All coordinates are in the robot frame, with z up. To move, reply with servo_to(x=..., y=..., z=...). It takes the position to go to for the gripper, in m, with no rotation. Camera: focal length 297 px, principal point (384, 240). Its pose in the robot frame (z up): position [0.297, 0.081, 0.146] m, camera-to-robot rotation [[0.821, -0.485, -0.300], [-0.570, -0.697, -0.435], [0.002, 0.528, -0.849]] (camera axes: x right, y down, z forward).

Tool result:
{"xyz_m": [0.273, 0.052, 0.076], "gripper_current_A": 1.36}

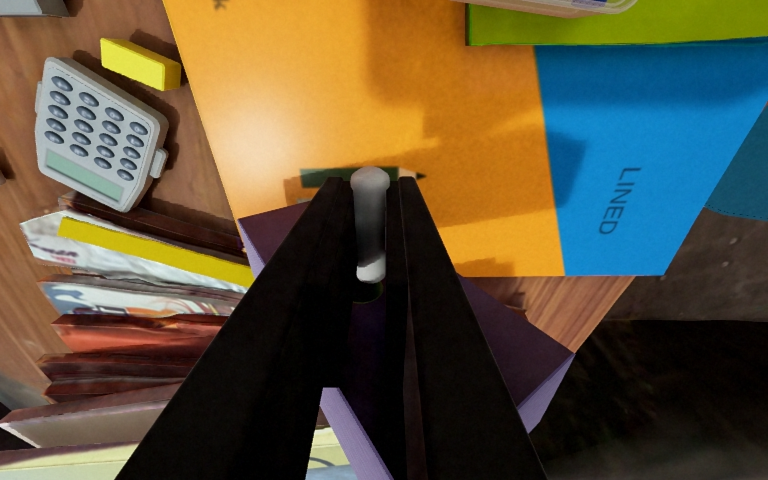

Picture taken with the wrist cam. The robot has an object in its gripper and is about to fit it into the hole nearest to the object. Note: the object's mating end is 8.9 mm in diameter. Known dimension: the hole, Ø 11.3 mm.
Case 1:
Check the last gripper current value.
1.36 A

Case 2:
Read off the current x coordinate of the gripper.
0.273 m

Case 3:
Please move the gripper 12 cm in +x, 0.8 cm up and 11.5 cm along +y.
servo_to(x=0.393, y=0.167, z=0.084)
